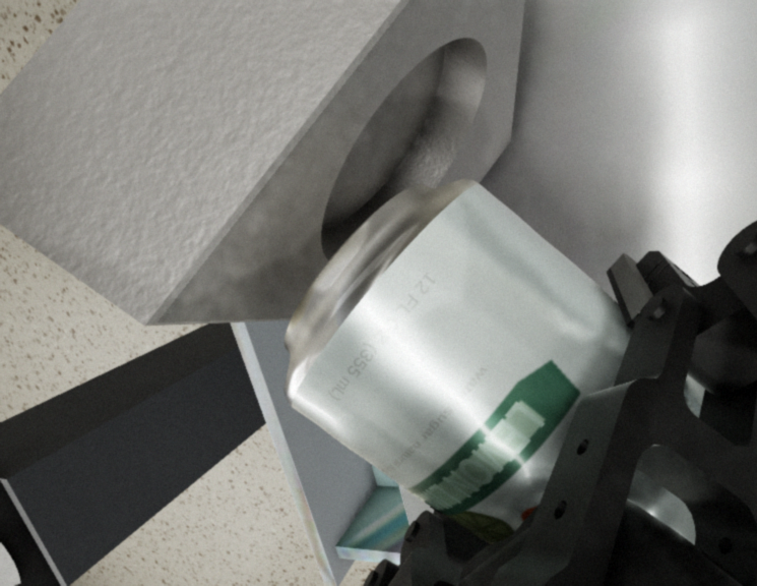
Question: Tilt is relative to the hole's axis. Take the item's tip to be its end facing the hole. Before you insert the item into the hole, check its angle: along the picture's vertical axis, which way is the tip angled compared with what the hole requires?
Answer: Up

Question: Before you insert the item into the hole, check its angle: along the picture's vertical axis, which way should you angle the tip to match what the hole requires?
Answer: Down

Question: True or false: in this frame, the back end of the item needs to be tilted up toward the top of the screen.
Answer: True

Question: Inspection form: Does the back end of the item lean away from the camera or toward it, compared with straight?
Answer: The back end leans 4° away from the camera.

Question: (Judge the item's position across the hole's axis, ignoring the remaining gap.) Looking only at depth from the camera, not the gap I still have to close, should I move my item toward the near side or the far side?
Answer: Toward the far side.

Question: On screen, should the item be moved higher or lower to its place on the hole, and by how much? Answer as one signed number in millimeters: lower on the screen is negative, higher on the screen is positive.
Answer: +29 mm
